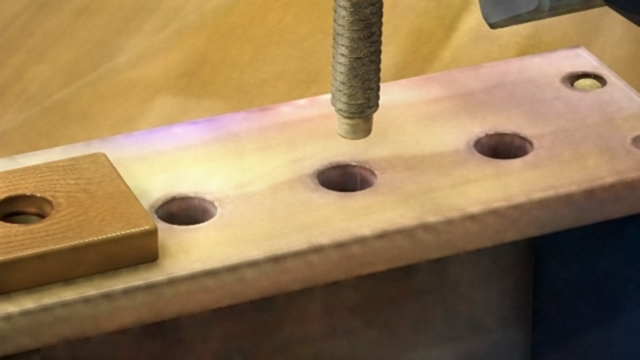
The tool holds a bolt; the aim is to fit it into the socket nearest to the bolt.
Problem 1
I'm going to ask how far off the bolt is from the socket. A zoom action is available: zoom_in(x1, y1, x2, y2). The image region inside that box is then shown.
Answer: zoom_in(200, 0, 510, 310)
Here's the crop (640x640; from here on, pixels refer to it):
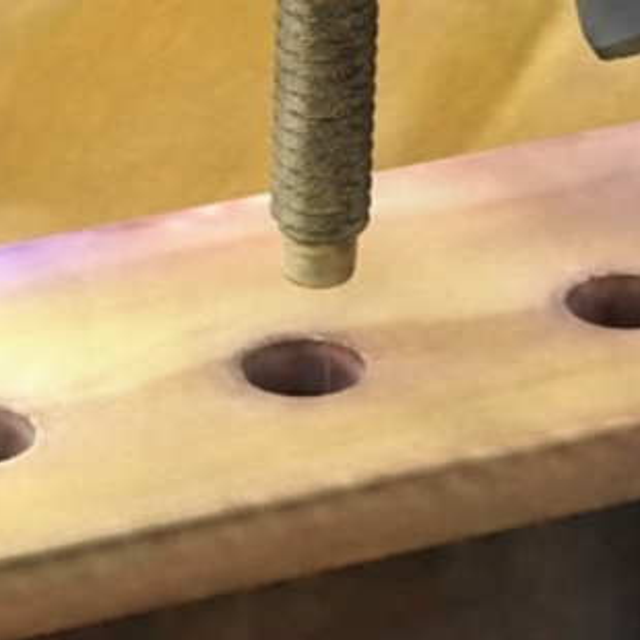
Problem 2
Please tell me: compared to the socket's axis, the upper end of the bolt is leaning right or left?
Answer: right
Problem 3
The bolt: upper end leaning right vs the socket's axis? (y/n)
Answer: yes
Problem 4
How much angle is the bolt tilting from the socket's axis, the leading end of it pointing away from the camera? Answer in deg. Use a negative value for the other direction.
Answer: 5
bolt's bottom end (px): (318, 272)
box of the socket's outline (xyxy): [242, 336, 366, 395]
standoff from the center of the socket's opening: 11.2 mm
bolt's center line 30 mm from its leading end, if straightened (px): (315, 30)
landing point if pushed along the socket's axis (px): (319, 359)
